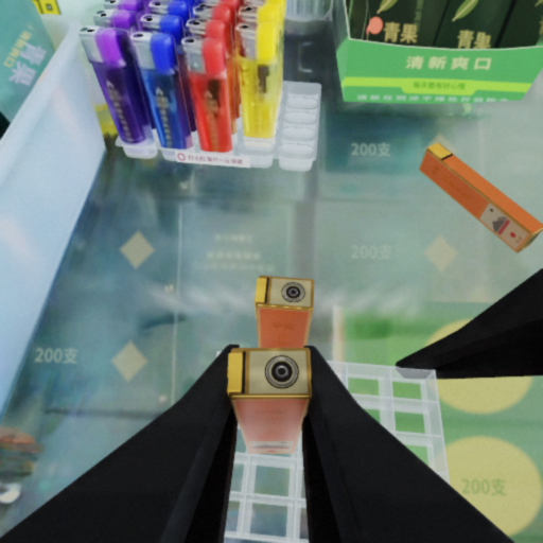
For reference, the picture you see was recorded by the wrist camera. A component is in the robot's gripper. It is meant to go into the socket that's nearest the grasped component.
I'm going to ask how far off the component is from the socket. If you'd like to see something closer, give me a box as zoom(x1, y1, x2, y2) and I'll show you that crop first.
zoom(170, 380, 330, 540)
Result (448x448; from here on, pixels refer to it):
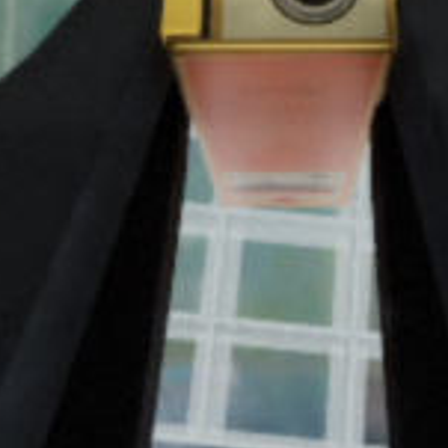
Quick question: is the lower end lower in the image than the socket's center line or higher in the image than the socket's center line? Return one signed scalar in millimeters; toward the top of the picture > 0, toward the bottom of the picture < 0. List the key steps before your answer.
Lower end at (284, 163), socket at (295, 164)
Gap along the axis ≈ 12.0 mm
Pushed straight in, it lands at (284, 182)
Its miss has a component of 18.2 px toward the bottom of the picture
Scale that way ≈ 7.32 px/mm
Offset = 18.2 / 7.32 = 2.5 mm
Answer: -2.5
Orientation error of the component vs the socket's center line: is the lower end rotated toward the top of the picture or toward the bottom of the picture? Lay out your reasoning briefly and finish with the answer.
Lower end at (284, 163)
50 mm back along its center line: (283, 75)
If it were straight, that would be at (287, 48)
The difference has a component of 26.2 px toward the bottom of the picture
At about 10.1 px/mm, that's 26.2 / 10.1 = 2.6 mm
Its top leans asin(2.6 / 50) = 3° that way, so its lower end points toward the top of the picture
Answer: Up
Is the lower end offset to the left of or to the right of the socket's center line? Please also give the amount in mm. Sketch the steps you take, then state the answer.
Lower end at (284, 163), socket at (295, 164)
Gap along the axis ≈ 12.0 mm
Pushed straight in, it lands at (284, 182)
Its miss has a component of 11.6 px left
Scale that way ≈ 6.94 px/mm
Offset = 11.6 / 6.94 = 1.7 mm
Answer: Left, 1.7 mm
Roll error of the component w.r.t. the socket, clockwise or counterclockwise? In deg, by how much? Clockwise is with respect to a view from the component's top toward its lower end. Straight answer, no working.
Counterclockwise, 6°
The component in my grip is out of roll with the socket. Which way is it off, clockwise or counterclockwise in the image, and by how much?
Counterclockwise, by 6°.
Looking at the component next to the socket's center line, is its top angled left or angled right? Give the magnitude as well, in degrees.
0°
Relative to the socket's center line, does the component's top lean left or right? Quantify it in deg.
0°
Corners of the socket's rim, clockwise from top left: (237, 112), (362, 123), (357, 219), (226, 206)
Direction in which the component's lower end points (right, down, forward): [0.00, 0.51, 0.86]
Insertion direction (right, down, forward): [-0.01, 0.56, 0.83]
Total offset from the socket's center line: 3.0 mm
